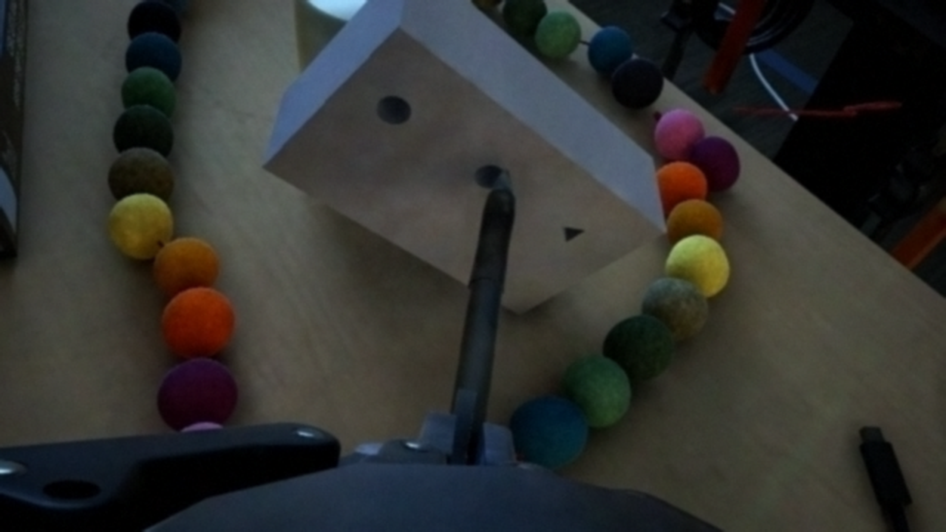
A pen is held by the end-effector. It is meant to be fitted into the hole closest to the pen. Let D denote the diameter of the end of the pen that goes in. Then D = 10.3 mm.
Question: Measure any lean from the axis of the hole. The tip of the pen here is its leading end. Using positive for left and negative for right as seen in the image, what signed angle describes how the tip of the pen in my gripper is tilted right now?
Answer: -6°

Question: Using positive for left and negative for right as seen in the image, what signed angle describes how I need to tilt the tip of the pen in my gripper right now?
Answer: 6°

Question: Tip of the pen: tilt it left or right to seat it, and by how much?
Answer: Left by 6°

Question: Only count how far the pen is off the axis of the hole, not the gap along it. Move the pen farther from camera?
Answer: Yes

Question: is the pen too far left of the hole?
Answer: no

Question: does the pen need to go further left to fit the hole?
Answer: yes

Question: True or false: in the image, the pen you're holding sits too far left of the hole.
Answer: False
